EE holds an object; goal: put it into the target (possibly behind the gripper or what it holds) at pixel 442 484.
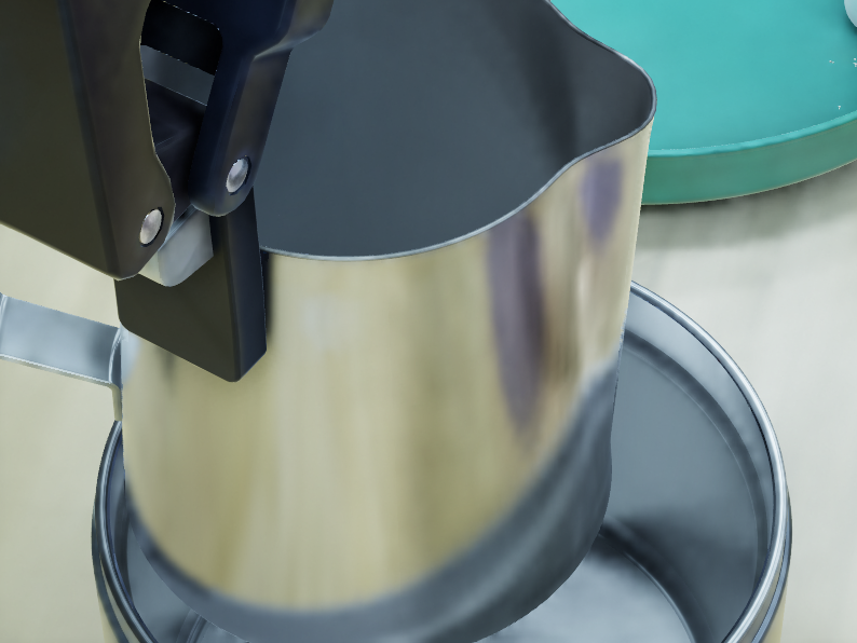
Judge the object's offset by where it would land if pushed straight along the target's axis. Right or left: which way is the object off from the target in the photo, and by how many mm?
Left, 11.9 mm
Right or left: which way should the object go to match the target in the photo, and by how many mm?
Right, 11.9 mm
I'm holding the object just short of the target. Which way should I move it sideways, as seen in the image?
Right.
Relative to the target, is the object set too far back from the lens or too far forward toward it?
Too far back from the lens, 2.5 mm.
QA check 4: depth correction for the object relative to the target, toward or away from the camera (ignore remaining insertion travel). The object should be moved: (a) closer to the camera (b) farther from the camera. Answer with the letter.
a
